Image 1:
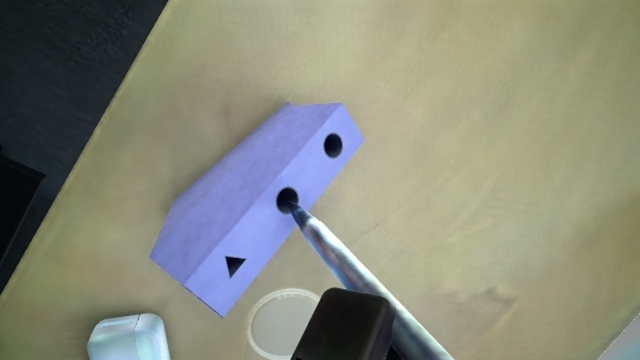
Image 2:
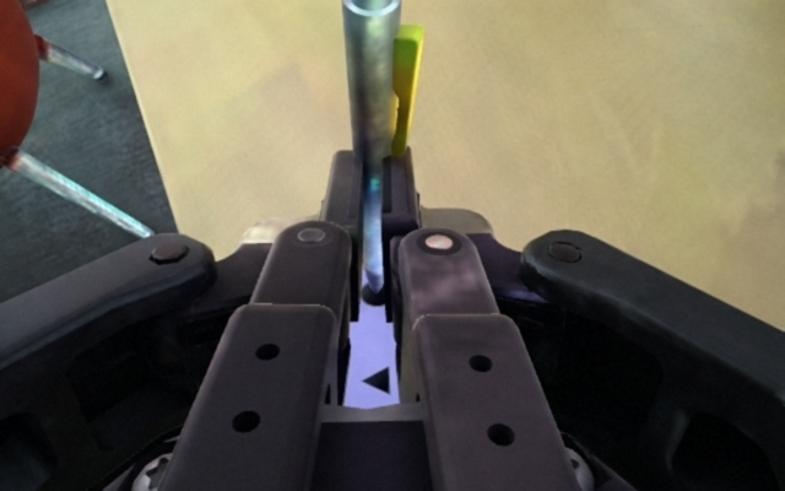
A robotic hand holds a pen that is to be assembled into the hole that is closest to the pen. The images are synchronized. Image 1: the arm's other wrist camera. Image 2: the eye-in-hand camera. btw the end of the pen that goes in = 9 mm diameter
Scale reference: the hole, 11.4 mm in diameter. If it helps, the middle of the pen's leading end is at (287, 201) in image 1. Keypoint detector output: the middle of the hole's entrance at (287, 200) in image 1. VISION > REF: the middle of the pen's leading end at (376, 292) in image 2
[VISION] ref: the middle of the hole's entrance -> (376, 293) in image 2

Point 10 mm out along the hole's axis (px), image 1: (300, 203)
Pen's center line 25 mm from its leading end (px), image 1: (308, 225)
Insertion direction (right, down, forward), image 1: [-0.63, -0.10, 0.77]
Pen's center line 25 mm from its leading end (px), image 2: (376, 265)
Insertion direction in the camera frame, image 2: [-0.03, 0.70, 0.71]
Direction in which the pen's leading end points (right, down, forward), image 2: [-0.02, 0.42, 0.91]
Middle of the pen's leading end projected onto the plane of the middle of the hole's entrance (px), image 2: (376, 294)
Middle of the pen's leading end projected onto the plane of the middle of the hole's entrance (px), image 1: (286, 200)
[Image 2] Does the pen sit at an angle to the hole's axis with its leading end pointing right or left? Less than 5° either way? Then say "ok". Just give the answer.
ok
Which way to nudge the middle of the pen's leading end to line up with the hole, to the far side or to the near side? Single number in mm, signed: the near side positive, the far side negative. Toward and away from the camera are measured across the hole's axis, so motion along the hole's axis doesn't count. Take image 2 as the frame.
-0.5
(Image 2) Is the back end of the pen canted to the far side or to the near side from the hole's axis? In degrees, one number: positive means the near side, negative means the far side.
19
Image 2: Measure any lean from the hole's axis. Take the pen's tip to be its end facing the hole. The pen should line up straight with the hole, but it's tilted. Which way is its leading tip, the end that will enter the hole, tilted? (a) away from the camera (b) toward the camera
a
